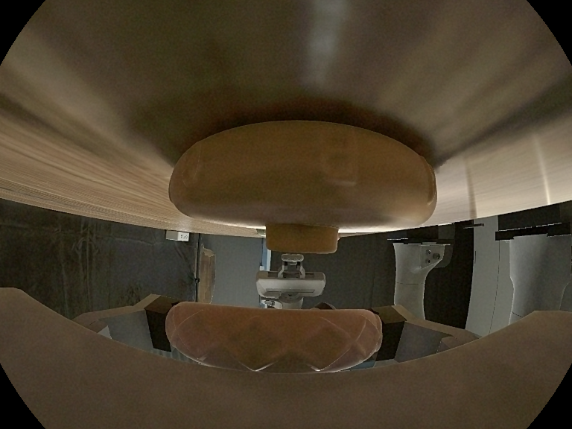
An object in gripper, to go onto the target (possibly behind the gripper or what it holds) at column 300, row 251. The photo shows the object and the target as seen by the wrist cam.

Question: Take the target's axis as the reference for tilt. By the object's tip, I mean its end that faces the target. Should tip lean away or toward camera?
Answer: toward

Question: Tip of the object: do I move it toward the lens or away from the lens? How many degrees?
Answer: Toward the lens, 19°

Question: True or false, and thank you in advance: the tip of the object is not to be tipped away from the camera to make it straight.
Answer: True

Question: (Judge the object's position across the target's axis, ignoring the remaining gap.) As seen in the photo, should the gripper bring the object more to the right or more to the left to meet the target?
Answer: It should bring it more to the right.

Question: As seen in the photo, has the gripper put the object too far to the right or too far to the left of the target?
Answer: It has put it too far to the left.

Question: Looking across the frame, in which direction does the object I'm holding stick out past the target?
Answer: To the left.
